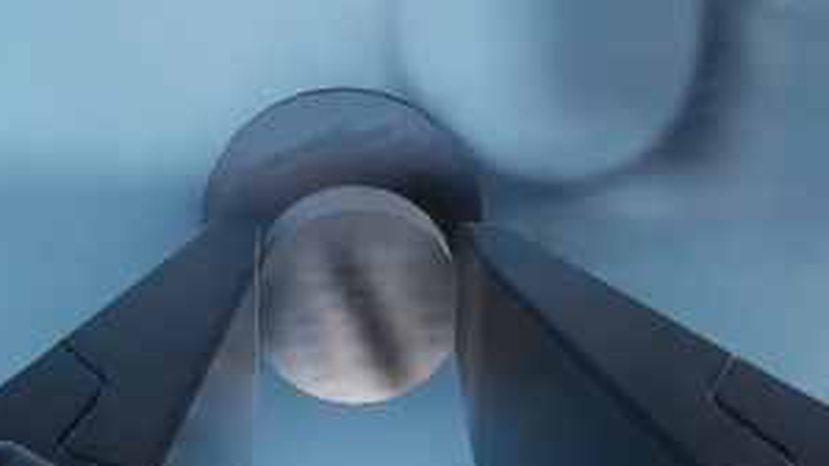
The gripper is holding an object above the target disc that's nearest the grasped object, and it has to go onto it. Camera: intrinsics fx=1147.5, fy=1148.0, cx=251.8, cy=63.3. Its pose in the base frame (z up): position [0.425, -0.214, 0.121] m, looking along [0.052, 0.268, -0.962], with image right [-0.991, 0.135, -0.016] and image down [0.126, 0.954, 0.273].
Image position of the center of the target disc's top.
(341, 225)

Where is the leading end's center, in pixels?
(352, 280)

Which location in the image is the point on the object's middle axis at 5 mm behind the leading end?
(356, 304)

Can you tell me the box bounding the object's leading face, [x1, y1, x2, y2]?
[251, 185, 454, 371]

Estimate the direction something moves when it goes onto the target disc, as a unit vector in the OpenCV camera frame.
[0.02, -0.27, 0.96]

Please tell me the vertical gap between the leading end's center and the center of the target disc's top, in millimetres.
9.3 mm

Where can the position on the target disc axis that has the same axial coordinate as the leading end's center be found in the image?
(347, 264)

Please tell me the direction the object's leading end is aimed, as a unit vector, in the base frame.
[0.01, 0.02, -1.00]

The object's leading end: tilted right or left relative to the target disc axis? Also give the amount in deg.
0 degrees

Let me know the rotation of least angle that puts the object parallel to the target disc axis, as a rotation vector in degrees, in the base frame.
[-1, 0, 0]

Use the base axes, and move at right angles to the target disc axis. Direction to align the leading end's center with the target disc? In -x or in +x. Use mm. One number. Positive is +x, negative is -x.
0.4

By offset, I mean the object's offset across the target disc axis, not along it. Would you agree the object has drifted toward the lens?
No

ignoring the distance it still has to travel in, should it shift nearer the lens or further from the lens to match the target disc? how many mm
nearer the lens, 1.8 mm

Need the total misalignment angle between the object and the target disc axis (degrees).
1 degree
